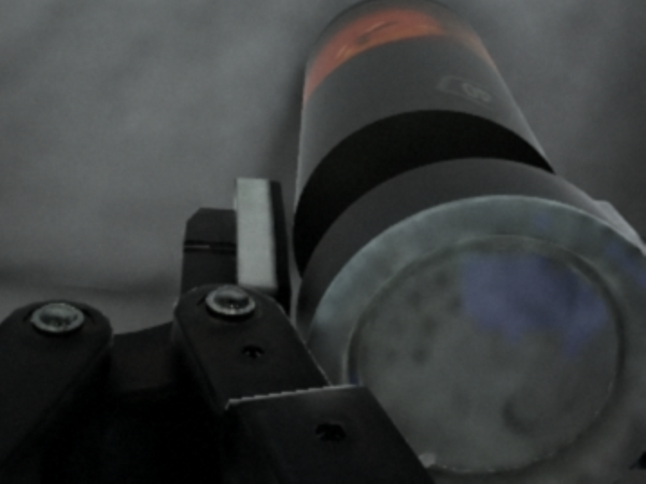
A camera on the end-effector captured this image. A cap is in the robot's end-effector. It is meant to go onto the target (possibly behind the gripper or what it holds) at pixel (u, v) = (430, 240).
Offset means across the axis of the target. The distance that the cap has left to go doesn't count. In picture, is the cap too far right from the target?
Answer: Yes
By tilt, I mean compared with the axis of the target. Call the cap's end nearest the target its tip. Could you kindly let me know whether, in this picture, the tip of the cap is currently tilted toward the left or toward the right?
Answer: The tip is tilted toward the left.
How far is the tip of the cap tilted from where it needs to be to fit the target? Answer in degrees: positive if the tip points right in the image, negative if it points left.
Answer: -5.7°
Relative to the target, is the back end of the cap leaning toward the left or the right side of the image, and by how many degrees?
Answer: Toward the right side, 5.7 degrees
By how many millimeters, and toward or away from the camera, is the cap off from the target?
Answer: 3.6 mm toward the camera.
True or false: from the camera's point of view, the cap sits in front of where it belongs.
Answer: True
